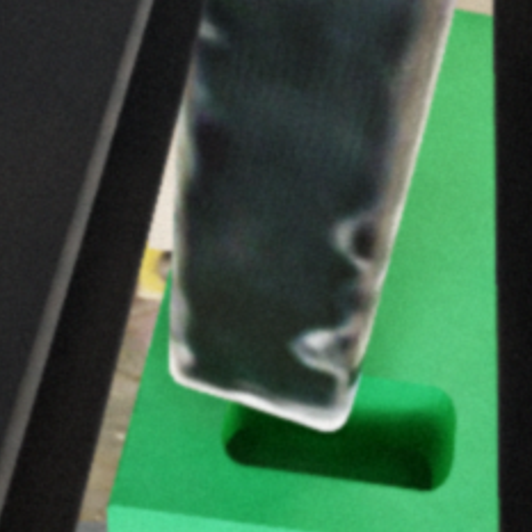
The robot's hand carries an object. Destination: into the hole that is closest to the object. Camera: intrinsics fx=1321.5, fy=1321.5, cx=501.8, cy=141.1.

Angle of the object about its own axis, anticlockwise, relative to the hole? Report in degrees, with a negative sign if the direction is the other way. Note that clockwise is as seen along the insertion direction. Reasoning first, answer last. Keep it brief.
Across its leading end, its midline runs from x=178, y=360 to x=348, y=414
Matched to the hole, that would run from x=173, y=374 to x=352, y=400
So it's rolled about 10° clockwise
Final answer: -10
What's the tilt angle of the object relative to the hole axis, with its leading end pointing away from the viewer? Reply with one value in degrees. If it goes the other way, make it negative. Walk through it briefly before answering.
If it were straight, the object would be seen about 28° from end-on
It's seen about 29° from end-on
Its tail end leans 29 - 28 = 1° away from the viewer, so its leading end points toward the viewer
Final answer: -1
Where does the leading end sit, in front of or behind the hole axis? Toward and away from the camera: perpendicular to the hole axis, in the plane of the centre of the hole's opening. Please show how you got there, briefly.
Leading end at x=263, y=387, hole at x=341, y=424
Gap along the axis ≈ 2.4 mm
Pushed straight in, it lands at x=261, y=397
Its miss has a component of 14.0 px away from the viewer
Scale that way ≈ 7.68 px/mm
Offset = 14.0 / 7.68 = 1.8 mm
Final answer: behind
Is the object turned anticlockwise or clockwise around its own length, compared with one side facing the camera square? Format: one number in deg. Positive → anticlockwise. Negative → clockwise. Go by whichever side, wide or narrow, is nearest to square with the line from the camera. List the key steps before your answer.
Across its leading end, its midline runs from x=178, y=360 to x=348, y=414
Square to the camera, that would run from x=172, y=378 to x=352, y=396
So it's rolled about 14° clockwise
Final answer: -14
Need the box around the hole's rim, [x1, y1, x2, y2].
[221, 360, 455, 490]
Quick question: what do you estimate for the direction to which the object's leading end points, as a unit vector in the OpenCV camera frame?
[-0.20, 0.64, 0.75]
